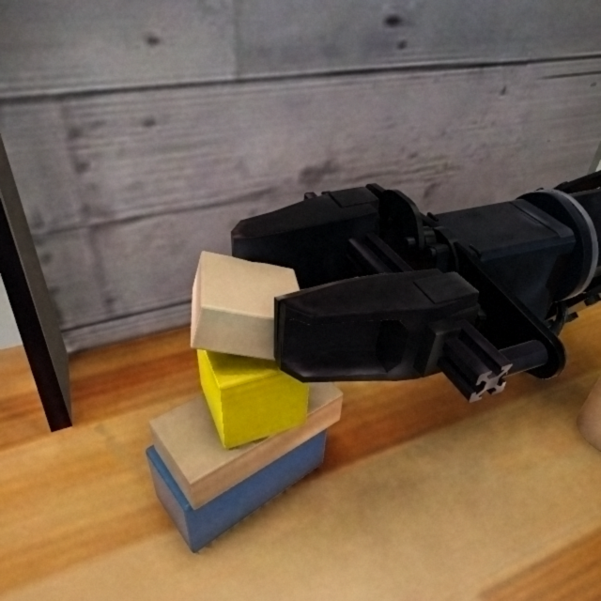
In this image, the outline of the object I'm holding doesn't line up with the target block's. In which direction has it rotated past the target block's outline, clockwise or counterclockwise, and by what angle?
Clockwise, 15°.
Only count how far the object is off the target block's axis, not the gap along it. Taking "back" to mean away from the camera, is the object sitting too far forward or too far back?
too far back
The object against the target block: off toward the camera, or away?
away
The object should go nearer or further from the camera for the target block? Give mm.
Nearer, 1.0 mm.
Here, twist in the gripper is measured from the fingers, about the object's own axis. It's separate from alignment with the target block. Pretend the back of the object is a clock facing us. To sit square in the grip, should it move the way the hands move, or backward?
It should move backward, 14°.
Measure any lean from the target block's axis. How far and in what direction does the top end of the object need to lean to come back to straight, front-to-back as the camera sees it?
5° toward the camera
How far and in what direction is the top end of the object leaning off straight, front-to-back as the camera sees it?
5° away from the camera
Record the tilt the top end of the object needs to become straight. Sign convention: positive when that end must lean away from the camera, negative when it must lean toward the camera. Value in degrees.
-5°
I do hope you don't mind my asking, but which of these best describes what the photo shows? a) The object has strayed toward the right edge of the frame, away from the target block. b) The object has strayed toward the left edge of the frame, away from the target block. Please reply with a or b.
b
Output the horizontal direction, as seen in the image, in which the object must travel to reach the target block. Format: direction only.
right
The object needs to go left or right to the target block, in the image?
Right
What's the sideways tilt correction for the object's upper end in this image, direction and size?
Left, 16°
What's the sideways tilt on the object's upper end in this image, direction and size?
Right, 16°
